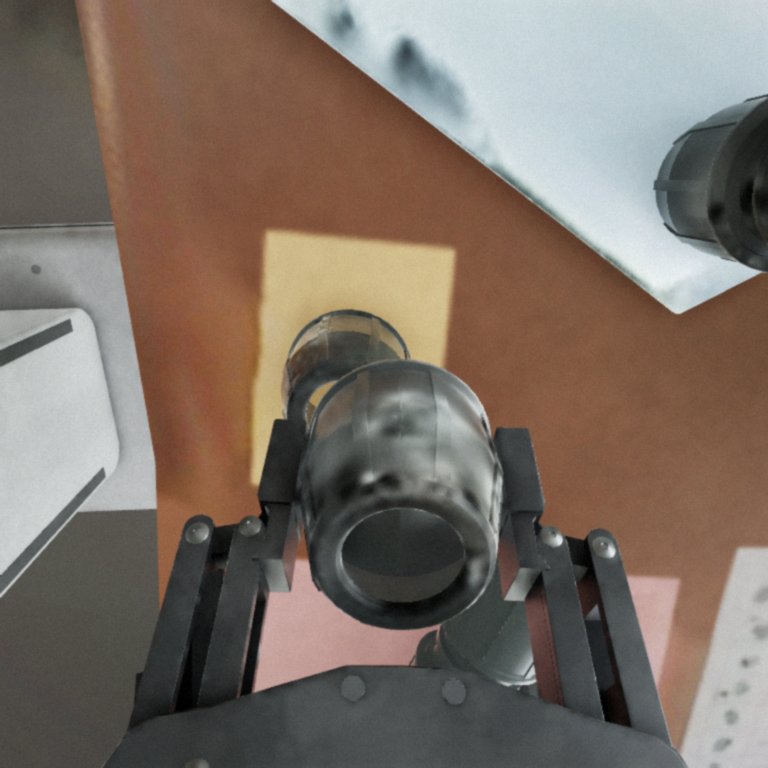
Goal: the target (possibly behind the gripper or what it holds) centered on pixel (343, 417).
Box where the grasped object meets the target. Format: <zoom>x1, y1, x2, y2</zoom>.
<zoom>240, 290, 560, 610</zoom>
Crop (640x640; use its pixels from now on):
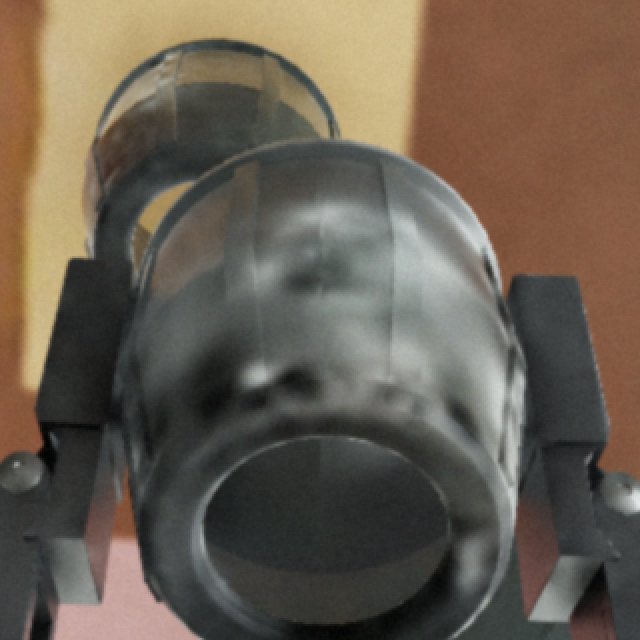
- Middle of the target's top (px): (207, 255)
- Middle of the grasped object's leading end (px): (318, 306)
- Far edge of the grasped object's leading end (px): (313, 456)
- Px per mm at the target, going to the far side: 6.2
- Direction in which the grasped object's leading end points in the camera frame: [0.01, -0.38, 0.92]
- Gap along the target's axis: 23.6 mm
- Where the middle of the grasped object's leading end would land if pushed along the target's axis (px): (311, 237)
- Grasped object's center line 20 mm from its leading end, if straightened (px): (326, 383)

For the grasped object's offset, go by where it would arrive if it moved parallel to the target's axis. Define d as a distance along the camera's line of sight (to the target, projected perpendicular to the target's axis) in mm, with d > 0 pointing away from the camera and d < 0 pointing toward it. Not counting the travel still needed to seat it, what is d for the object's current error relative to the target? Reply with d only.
-3.2

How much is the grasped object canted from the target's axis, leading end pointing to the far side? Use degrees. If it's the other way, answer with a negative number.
-3

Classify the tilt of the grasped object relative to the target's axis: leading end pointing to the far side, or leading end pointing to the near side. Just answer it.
Near side

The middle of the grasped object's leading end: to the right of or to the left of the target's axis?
Right

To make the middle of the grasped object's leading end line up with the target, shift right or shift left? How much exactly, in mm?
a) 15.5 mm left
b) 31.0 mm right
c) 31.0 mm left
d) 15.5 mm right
a

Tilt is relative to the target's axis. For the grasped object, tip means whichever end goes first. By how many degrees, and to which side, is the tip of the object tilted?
2° to the right
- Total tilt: 3°
